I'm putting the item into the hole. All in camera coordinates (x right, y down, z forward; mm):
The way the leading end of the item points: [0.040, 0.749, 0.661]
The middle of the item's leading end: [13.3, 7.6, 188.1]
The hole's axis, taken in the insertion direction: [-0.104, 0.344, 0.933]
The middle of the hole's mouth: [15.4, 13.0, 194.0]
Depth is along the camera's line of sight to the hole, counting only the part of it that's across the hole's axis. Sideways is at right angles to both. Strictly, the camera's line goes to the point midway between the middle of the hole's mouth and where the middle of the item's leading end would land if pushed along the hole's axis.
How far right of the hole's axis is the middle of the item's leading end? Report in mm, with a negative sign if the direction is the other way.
-4.0
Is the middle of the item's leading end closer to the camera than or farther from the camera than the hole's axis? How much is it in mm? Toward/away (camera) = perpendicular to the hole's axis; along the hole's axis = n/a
1.2 mm farther
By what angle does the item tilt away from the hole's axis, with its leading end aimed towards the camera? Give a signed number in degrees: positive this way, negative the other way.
22
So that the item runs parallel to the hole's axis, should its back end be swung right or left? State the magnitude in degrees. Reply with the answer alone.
21° right
